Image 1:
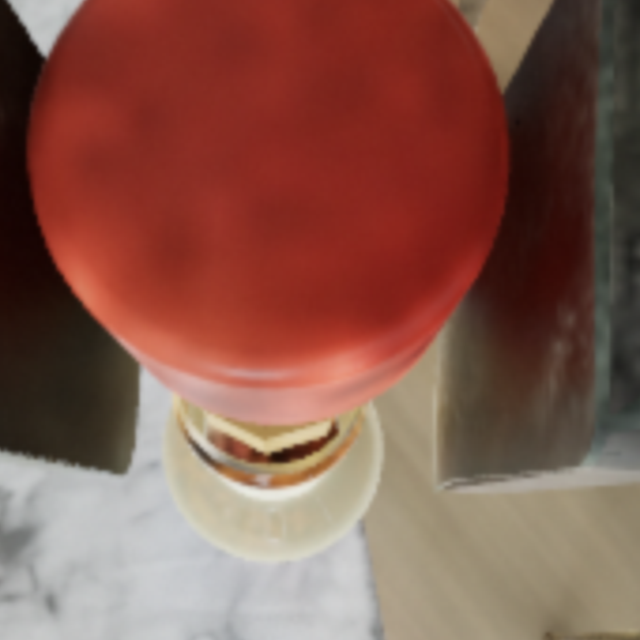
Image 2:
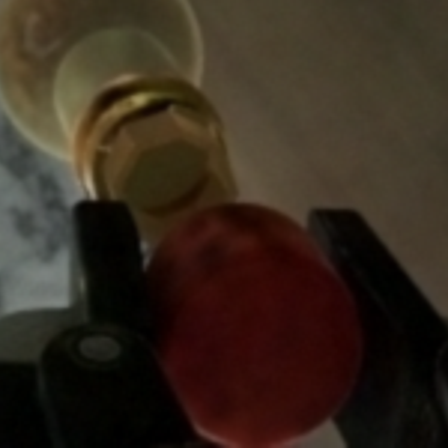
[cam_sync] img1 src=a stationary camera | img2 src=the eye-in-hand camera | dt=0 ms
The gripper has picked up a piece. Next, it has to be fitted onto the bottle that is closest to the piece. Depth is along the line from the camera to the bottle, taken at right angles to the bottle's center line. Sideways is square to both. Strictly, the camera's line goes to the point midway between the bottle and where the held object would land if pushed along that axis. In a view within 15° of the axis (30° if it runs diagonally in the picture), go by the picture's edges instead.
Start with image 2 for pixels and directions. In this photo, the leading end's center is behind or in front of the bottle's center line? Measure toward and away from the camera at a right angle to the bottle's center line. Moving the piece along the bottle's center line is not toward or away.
behind
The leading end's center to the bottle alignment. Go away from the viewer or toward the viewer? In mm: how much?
toward, 2 mm
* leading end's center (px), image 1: (277, 241)
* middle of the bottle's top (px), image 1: (272, 351)
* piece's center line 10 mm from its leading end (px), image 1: (275, 168)
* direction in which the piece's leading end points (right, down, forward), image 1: [-0.02, 0.12, 0.99]
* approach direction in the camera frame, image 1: [-0.03, 0.14, 0.99]
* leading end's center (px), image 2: (234, 296)
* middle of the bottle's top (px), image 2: (175, 191)
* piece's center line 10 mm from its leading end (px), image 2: (255, 336)
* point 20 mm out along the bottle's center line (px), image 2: (205, 243)
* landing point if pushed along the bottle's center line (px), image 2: (180, 201)
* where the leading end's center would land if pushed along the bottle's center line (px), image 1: (279, 365)
